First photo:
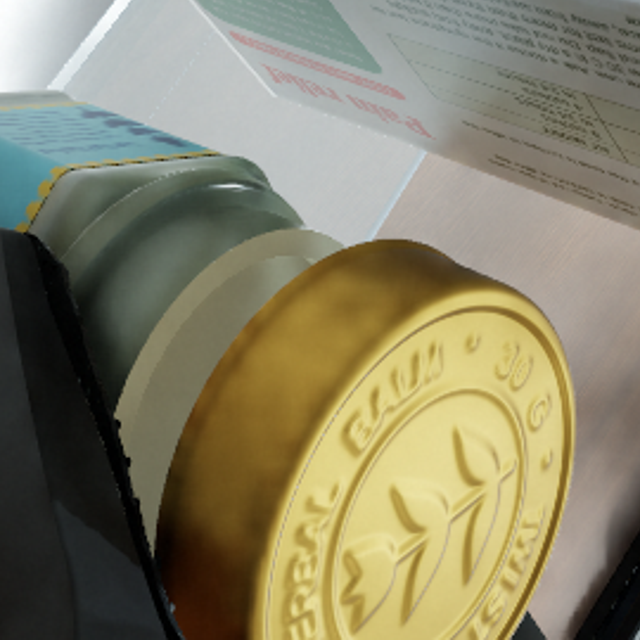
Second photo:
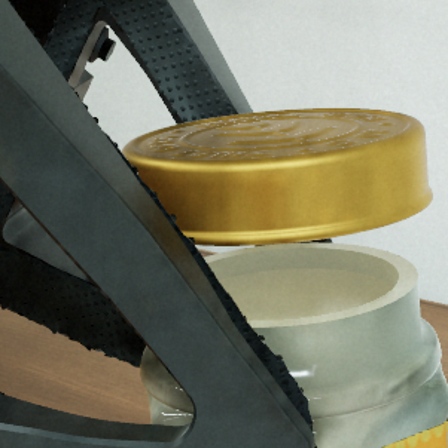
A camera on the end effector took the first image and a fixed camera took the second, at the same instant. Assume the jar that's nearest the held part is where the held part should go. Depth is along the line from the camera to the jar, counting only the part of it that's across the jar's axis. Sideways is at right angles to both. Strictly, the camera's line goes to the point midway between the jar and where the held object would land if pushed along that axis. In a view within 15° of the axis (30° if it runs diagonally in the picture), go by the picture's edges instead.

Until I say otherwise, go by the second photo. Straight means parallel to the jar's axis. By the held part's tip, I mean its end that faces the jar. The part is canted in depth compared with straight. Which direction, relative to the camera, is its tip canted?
Toward the camera
